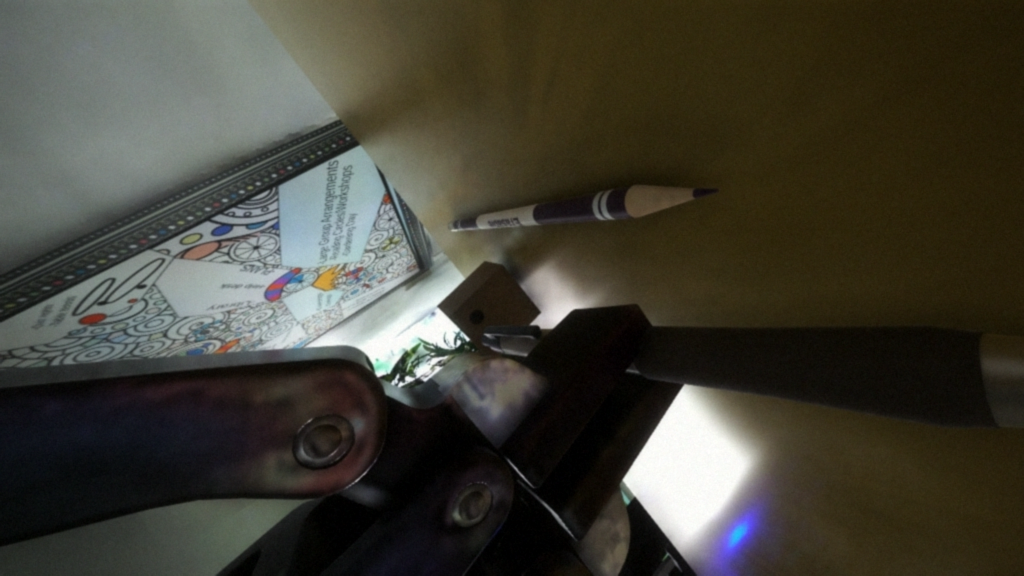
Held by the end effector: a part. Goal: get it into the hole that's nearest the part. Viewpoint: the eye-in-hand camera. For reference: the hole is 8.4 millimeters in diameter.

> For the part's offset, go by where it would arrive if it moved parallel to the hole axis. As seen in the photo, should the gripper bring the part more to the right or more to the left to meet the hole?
It should bring it more to the right.
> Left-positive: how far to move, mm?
-6.7 mm
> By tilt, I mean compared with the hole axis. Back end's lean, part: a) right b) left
a
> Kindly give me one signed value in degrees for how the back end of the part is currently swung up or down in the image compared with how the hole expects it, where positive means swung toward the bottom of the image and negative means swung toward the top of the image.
-15°
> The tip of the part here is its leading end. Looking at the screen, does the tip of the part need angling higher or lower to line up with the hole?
Higher
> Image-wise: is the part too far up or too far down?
Too far down
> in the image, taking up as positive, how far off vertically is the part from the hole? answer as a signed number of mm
-1.3 mm
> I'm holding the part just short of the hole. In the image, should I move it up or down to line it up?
up
